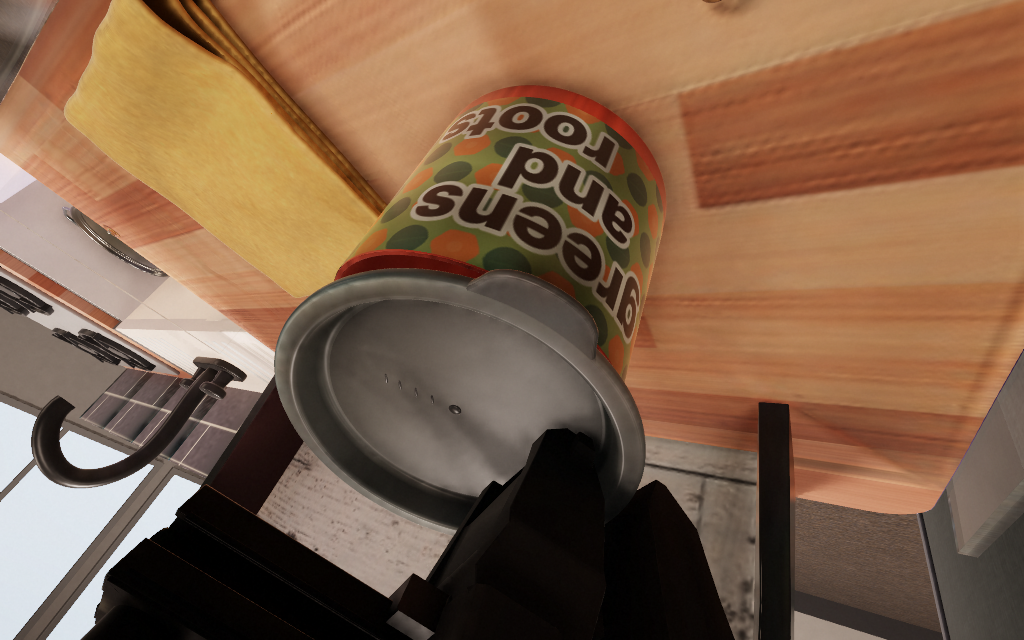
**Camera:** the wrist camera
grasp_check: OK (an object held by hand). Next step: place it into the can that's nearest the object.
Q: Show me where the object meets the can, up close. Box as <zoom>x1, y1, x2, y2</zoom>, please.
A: <zoom>50, 40, 650, 640</zoom>
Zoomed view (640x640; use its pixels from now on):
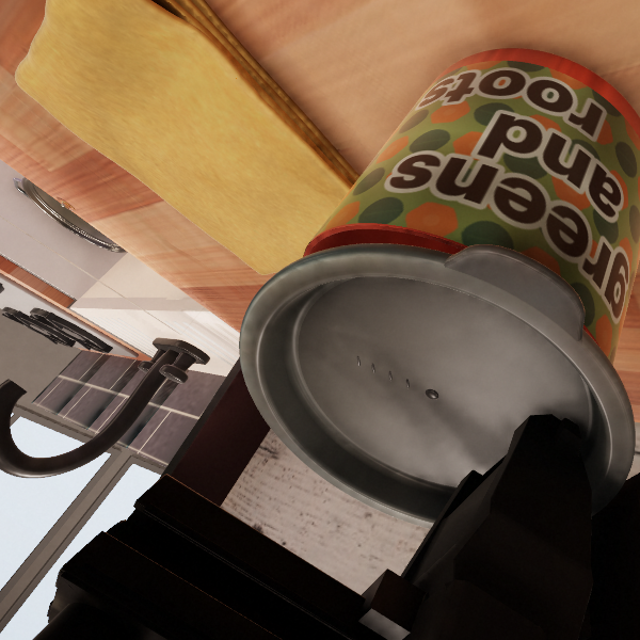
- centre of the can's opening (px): [448, 340]
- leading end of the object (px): [437, 397]
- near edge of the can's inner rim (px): [484, 259]
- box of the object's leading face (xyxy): [290, 259, 600, 492]
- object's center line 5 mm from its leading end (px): [428, 419]
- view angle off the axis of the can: 66°
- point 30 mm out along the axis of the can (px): [376, 490]
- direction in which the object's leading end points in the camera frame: [0.23, -0.57, 0.79]
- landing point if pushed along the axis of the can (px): [465, 336]

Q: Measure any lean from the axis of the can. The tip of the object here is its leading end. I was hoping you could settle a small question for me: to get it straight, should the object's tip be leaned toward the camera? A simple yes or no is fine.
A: Yes

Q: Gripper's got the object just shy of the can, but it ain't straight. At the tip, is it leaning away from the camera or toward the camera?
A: Away

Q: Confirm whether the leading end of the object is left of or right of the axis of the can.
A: right

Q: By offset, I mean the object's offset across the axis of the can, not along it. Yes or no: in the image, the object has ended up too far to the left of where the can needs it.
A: No

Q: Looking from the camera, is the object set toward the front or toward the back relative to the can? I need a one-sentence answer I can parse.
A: It is set toward the front.
